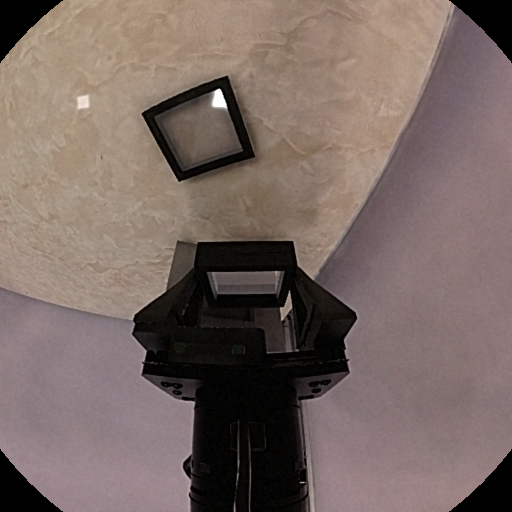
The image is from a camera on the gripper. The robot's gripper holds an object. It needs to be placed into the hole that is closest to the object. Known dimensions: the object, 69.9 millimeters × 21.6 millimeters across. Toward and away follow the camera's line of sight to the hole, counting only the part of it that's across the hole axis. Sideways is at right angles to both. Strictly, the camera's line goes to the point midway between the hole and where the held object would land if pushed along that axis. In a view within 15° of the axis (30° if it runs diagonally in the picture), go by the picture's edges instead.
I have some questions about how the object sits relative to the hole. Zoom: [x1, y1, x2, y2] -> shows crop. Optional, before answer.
[140, 170, 350, 380]
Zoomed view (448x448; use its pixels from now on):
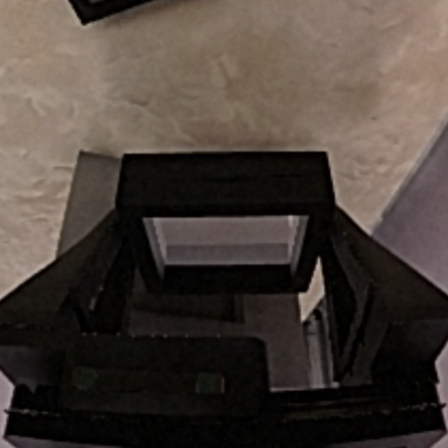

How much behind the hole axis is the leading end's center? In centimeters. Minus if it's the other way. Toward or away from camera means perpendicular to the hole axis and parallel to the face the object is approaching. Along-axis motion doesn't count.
1.1

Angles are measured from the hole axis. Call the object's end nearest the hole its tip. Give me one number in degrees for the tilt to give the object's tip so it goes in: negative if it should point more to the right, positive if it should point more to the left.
+16.1°

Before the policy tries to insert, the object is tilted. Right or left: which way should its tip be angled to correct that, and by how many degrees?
Left, 16.1 degrees

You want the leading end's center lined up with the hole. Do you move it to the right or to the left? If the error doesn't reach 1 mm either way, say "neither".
Left

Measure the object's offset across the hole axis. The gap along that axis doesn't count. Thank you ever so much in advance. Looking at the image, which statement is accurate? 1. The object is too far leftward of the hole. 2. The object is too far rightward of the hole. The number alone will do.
2

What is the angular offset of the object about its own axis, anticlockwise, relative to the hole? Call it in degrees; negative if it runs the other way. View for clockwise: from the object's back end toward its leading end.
-0.6

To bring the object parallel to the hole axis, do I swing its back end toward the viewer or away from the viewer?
Away

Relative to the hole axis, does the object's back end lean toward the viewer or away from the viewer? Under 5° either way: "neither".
Toward

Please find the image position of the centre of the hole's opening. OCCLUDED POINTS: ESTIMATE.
(172, 293)

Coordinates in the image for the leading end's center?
(227, 273)

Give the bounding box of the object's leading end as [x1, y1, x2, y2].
[148, 251, 307, 296]

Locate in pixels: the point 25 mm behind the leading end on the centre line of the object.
(226, 245)

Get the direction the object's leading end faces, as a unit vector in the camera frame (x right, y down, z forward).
[-0.02, 0.61, 0.79]

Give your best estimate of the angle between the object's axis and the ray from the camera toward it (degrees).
26.4

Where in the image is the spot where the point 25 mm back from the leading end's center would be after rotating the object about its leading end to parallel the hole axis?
(247, 244)

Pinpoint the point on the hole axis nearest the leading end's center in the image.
(183, 272)

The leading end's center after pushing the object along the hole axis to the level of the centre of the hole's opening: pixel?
(213, 294)
